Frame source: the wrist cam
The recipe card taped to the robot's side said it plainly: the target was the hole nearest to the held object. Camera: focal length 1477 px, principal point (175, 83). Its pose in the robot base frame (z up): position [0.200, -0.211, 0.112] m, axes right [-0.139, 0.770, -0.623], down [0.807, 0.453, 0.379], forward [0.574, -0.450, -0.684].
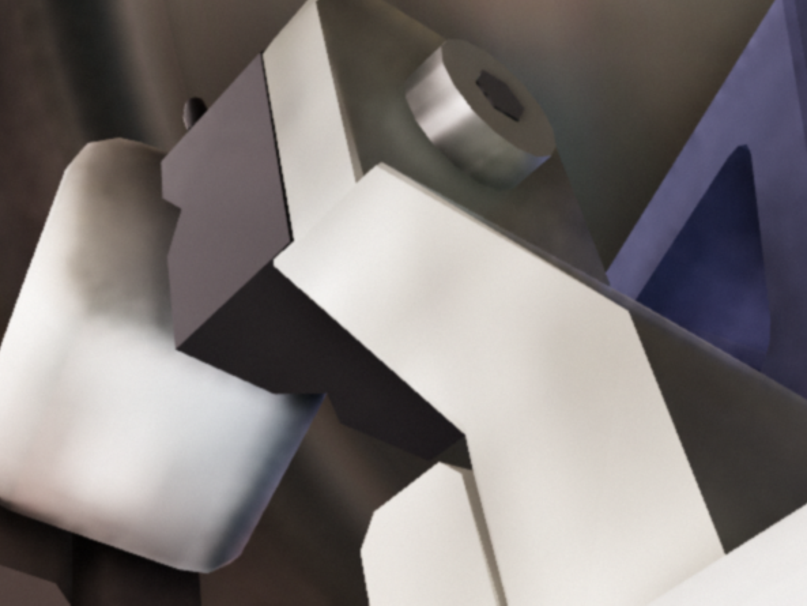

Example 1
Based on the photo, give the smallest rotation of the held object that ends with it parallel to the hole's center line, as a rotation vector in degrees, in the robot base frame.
[3, 1, 3]

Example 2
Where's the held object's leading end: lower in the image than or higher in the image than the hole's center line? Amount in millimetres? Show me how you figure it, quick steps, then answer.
Leading end at (295, 398), hole at (682, 342)
Gap along the axis ≈ 19.9 mm
Pushed straight in, it lands at (602, 506)
Its miss has a component of 182.2 px toward the bottom of the picture
Scale that way ≈ 16.75 px/mm
Offset = 182.2 / 16.75 = 10.9 mm
Final answer: Lower, 10.9 mm

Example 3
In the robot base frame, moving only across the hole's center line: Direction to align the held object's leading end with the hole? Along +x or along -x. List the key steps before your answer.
Move toward the bottom of the picture ≈ -10.9 mm, along [0.74, 0.22, 0.64]
Move to the far side ≈ -5.4 mm, along [0.67, -0.39, -0.63]
x: -10.9 × 0.74 + -5.4 × 0.67 = -11.7 mm
Final answer: -x

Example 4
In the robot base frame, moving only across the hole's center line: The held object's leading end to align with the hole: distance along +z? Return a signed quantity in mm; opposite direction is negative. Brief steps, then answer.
Move toward the bottom of the picture ≈ -10.9 mm, along [0.74, 0.22, 0.64]
Move to the far side ≈ -5.4 mm, along [0.67, -0.39, -0.63]
z: -10.9 × 0.64 + -5.4 × -0.63 = -3.6 mm
Final answer: -3.6

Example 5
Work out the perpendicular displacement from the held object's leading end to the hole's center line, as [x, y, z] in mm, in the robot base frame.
[-11.6, -0.3, -3.5]

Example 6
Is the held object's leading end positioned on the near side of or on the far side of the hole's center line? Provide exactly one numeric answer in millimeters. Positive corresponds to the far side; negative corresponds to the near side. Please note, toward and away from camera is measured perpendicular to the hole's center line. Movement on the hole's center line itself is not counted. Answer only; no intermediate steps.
5.4

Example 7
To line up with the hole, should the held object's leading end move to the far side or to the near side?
Near side

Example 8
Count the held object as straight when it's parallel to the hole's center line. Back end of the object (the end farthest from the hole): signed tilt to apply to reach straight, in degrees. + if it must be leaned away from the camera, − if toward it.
5°

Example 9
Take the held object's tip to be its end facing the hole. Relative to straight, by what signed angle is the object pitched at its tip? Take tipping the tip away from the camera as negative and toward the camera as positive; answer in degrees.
-5°

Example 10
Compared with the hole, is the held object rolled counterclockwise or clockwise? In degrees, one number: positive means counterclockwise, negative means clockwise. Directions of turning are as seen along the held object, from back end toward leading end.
7

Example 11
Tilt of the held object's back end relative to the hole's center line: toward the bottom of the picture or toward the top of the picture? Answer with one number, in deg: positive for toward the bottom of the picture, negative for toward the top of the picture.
0

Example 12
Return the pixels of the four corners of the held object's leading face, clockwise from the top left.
(354, 214), (342, 393), (233, 593), (259, 403)

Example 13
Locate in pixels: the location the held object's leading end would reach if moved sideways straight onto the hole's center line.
(361, 230)

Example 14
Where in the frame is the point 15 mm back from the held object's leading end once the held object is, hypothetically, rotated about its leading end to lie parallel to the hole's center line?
(68, 318)
